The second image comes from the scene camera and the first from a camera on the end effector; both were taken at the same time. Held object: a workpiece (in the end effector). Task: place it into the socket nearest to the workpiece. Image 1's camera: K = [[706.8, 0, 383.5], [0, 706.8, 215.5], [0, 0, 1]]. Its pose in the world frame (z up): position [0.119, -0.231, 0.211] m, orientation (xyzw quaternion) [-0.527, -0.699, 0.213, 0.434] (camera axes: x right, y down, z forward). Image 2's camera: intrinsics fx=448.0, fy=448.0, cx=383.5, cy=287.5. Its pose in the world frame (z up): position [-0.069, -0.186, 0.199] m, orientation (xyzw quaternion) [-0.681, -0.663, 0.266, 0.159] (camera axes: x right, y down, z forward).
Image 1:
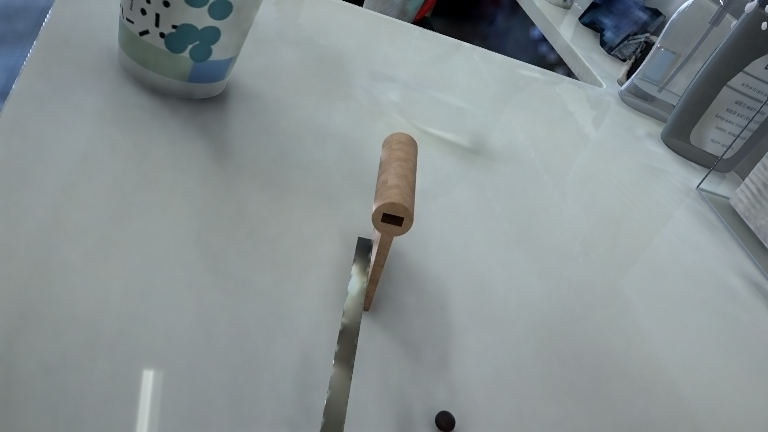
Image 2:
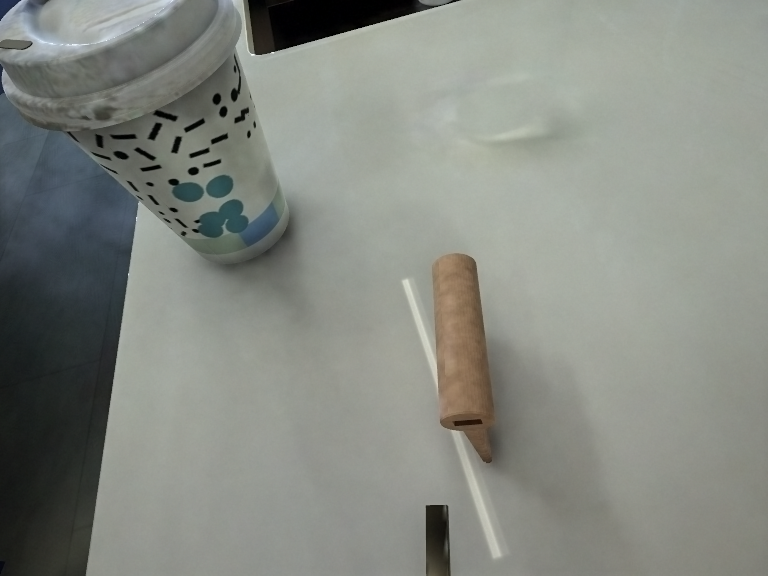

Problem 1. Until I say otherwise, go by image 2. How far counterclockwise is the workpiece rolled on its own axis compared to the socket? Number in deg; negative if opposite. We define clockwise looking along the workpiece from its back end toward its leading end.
1

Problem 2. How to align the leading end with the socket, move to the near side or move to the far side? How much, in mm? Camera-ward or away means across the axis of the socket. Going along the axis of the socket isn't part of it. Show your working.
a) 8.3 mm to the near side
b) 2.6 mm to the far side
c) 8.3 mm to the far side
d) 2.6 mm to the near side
Image 2: leading end at x=436, y=505, socket at x=467, y=422
Image 1: leading end at x=365, y=240, socket at x=392, y=219
Let g be the gap along the axis, d the offset away from image 2's camera, and s the offset to the right in image 2
s ≈ -10.3 mm
In image 2 it looks 21.5 mm out along the axis: 0.95 g + 0.31 d + 0.01 s = 21.5
In image 1 it looks 8.5 mm out along the axis: 0.56 g + 0.79 d + 0.26 s = 8.5
Solving: g = 23.6 mm, d = -2.6 mm
=> b

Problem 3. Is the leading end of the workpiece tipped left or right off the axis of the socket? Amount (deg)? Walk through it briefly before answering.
Leading end at x=436, y=505
10 mm back along its center line: x=437, y=547
If it were straight, that would be at x=438, y=547
The difference has a component of 0.8 px left
At about 3.84 px/mm, that's 0.8 / 3.84 = 0.2 mm
Its back end leans asin(0.2 / 10) = 1° that way, so its leading end points right
=> Right, 1°
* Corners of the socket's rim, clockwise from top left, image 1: x=383, y=212, x=404, y=217, x=401, y=227, x=380, y=222
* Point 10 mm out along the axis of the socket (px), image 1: x=390, y=234
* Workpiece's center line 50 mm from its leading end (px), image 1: x=349, y=330
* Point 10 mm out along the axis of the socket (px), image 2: x=470, y=456
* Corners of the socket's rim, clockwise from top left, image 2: x=452, y=421, x=480, y=419, x=483, y=424, x=454, y=426
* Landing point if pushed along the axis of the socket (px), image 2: x=433, y=420
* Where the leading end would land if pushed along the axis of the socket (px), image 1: x=370, y=205
